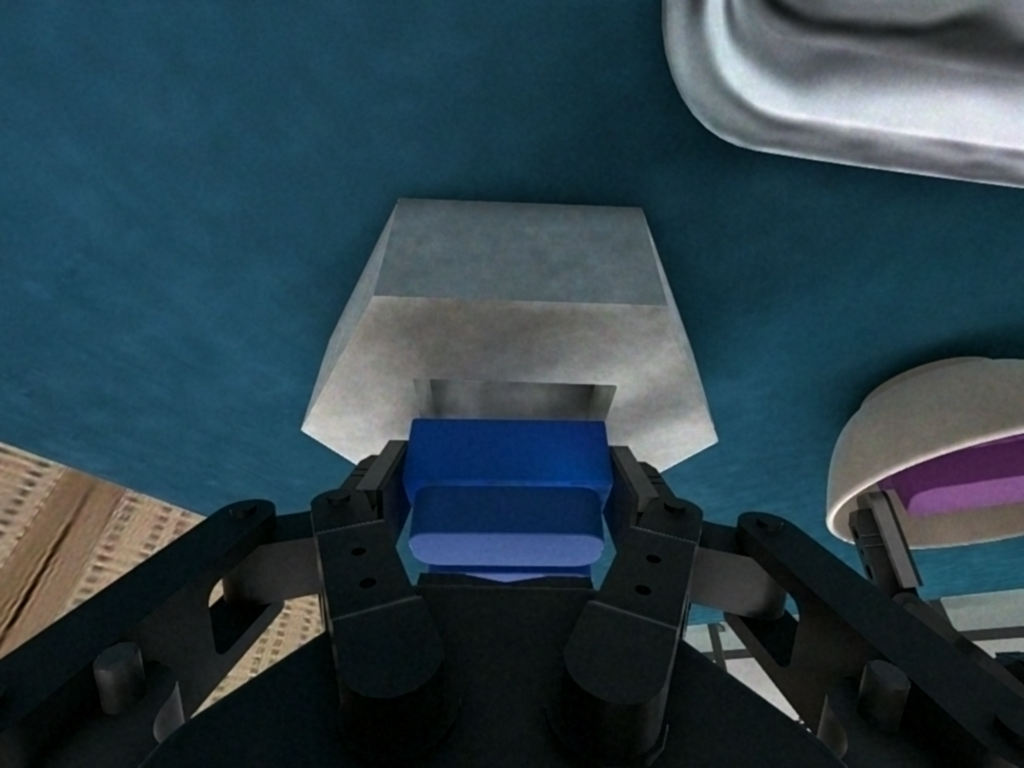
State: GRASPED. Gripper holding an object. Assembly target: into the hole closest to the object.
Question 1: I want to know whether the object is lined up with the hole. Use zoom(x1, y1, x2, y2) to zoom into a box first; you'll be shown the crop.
zoom(290, 260, 710, 680)
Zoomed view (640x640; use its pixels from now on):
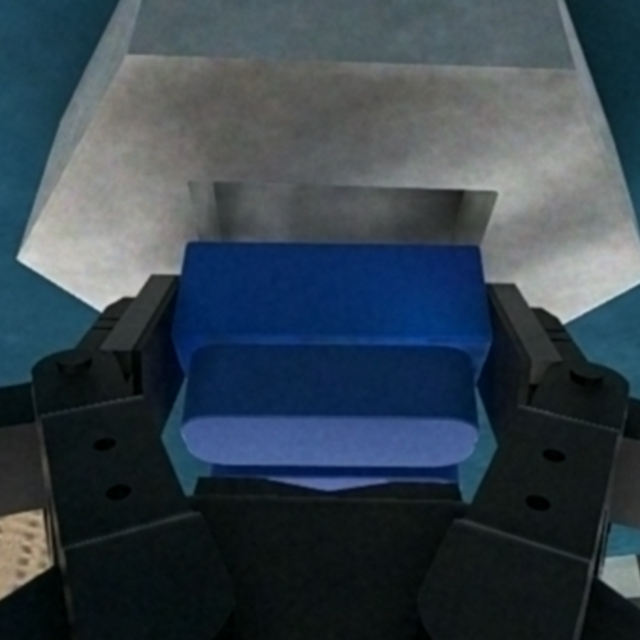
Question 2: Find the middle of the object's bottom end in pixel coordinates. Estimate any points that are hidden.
[333, 314]
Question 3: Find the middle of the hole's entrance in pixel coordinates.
[338, 269]
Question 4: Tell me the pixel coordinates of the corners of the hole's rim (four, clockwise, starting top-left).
[187, 180], [499, 189], [449, 335], [216, 329]
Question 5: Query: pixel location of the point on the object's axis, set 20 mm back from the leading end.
[331, 395]
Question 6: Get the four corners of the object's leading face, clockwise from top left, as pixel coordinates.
[185, 237], [481, 241], [446, 373], [221, 370]
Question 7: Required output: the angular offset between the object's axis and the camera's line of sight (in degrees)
61 degrees
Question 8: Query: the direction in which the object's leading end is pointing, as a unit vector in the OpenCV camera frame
[0.01, -0.78, 0.63]
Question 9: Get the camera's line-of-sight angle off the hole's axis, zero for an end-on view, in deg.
58 degrees
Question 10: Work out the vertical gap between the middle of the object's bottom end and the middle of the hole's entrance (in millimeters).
8.6 mm
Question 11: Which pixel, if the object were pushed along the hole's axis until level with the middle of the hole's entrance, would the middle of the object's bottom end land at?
[333, 283]
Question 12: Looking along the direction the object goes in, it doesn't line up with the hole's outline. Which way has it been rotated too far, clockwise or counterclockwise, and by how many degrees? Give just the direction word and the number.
counterclockwise 2
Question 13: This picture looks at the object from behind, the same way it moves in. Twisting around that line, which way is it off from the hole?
Counterclockwise.
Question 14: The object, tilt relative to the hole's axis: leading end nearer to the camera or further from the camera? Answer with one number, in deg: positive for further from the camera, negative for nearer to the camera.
+1
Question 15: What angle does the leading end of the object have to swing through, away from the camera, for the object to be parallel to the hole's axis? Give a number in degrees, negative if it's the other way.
-1
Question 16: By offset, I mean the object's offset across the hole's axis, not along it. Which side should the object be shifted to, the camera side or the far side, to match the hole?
The camera side, 6.3 mm.
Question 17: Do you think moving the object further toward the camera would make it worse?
No
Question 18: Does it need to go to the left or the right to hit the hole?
right
